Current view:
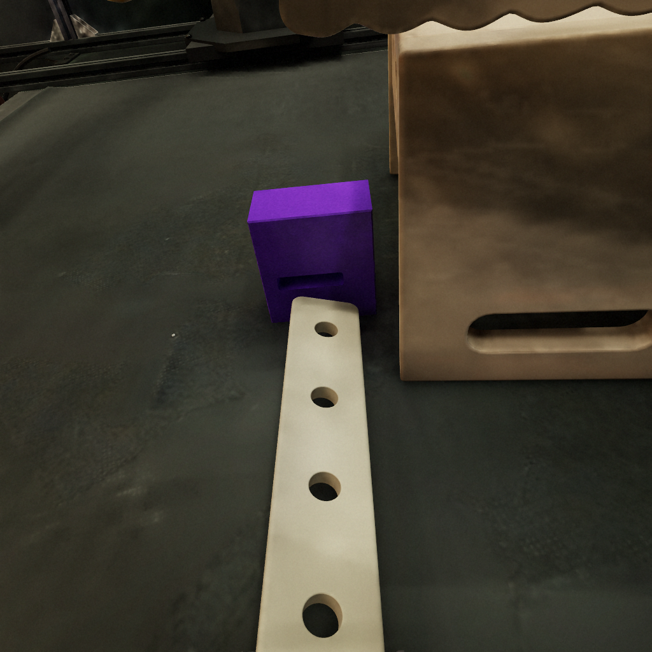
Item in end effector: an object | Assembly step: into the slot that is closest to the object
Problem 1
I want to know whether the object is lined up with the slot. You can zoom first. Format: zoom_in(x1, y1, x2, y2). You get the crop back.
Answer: zoom_in(150, 140, 520, 510)
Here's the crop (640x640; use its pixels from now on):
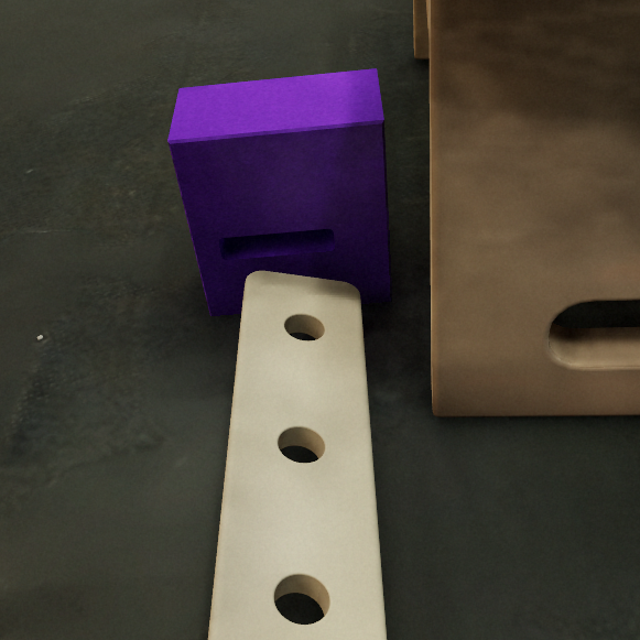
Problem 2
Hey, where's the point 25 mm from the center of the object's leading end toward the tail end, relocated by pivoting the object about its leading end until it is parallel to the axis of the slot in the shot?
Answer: (301, 350)
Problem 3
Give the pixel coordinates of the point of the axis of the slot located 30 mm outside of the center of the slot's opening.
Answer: (274, 319)
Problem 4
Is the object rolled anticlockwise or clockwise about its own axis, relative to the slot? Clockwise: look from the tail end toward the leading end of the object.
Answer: Clockwise
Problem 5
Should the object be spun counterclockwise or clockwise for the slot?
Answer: Counterclockwise
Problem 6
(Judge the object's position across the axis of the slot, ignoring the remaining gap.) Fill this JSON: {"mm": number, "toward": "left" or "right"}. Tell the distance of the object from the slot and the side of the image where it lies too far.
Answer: {"mm": 7, "toward": "right"}
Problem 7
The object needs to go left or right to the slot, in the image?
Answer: Left
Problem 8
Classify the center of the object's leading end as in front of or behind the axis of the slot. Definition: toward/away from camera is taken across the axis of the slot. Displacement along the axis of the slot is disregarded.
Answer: Behind
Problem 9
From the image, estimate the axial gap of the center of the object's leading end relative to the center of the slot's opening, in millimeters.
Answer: 12
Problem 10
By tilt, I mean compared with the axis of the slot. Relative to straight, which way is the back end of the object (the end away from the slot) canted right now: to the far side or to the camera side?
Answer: Camera side
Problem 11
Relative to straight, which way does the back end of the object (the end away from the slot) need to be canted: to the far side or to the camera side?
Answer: Far side
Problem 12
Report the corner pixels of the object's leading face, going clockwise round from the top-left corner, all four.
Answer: (252, 267), (353, 279), (348, 298), (249, 286)
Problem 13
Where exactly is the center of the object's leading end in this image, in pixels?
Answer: (301, 283)
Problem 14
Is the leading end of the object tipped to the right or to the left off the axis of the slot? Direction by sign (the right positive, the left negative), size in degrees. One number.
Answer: 1
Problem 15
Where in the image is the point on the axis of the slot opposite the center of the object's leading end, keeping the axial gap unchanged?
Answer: (276, 272)
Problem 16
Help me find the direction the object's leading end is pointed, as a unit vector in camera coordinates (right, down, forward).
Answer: [0.01, -0.64, 0.77]
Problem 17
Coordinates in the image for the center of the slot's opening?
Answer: (276, 244)
